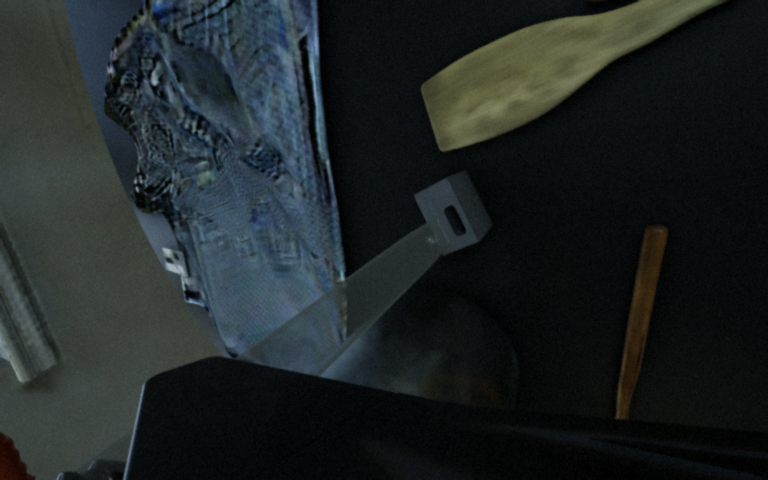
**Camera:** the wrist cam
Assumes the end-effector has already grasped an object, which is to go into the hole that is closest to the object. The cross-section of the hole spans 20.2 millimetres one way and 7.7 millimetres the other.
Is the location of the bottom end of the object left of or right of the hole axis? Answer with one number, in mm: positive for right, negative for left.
-2
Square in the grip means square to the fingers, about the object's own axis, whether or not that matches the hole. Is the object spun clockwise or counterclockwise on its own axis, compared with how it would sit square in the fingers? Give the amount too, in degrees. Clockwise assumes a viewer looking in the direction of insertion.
counterclockwise, 35°
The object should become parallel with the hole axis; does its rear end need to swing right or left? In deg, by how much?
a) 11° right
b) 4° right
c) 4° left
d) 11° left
c
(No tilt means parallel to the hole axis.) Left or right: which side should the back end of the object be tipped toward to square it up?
Left
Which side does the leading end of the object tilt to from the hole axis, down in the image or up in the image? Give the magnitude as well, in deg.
down, 4°
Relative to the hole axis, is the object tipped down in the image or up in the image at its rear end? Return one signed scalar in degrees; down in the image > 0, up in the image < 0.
-4
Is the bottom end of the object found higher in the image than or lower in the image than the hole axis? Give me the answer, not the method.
lower
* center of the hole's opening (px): x=454, y=221
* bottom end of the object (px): x=441, y=232
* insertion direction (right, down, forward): [0.47, -0.28, 0.84]
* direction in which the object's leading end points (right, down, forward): [0.41, -0.23, 0.88]
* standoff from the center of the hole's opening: 19 mm
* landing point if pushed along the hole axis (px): x=451, y=224
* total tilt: 5°
